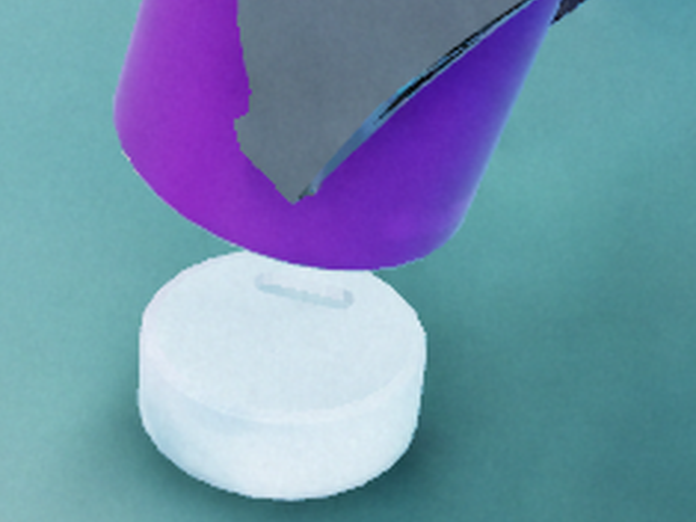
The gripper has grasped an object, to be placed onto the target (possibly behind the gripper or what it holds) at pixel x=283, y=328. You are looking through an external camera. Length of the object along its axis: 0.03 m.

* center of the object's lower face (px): (292, 147)
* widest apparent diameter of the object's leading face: 371 px
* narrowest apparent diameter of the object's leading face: 210 px
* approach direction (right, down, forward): [-0.06, 0.86, 0.51]
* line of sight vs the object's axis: 55.5°
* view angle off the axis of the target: 53.1°
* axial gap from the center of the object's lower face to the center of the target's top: 18.4 mm
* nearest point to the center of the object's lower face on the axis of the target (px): (299, 131)
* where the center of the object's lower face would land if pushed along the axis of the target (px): (276, 346)
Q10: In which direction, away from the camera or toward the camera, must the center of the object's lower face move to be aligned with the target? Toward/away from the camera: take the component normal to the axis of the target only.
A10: away
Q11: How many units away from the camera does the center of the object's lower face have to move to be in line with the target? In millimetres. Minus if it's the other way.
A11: +2.4
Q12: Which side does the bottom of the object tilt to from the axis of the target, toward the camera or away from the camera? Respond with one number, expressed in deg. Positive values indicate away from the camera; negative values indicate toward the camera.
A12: +4.3
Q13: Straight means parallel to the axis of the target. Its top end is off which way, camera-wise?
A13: Toward the camera.
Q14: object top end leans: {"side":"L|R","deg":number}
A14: {"side":"R","deg":12.6}
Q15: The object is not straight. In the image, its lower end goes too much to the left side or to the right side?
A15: left
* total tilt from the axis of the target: 13.3°
